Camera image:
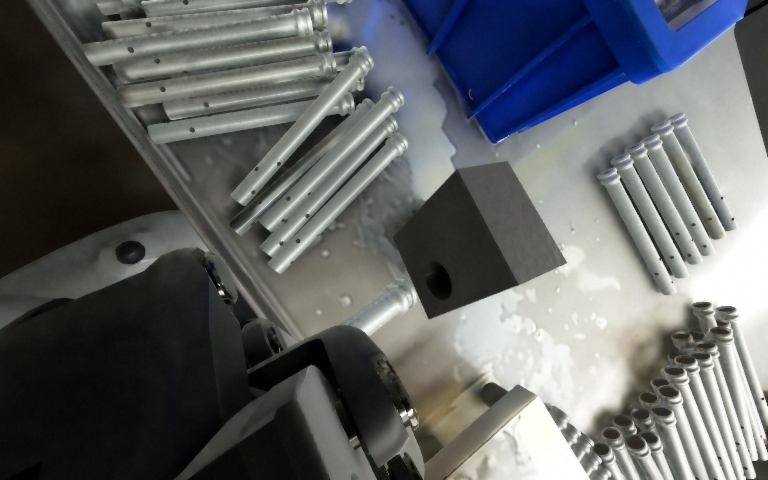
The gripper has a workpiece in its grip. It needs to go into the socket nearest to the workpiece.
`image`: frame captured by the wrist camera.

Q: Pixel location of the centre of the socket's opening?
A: x=437, y=280

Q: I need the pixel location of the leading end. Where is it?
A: x=406, y=291

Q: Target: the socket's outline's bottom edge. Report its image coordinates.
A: x=445, y=300

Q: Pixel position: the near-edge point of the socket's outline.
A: x=449, y=276

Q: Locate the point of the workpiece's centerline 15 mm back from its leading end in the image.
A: x=383, y=308

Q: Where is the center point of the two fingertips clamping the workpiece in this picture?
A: x=285, y=376

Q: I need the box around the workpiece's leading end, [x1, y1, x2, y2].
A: [394, 277, 418, 305]

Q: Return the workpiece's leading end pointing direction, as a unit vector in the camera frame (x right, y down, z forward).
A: [0.70, -0.39, 0.60]

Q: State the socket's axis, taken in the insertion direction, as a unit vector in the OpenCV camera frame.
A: [0.85, -0.23, 0.48]

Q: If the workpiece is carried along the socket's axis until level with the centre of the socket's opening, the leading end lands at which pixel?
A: x=437, y=279

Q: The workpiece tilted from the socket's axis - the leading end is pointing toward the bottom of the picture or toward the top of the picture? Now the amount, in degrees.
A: Up, 13°

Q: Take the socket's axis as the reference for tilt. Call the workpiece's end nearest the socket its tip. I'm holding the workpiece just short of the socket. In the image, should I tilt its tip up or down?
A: Down

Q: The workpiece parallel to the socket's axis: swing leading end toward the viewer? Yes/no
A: Yes

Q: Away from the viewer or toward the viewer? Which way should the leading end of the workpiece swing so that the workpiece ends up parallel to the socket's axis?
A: Toward
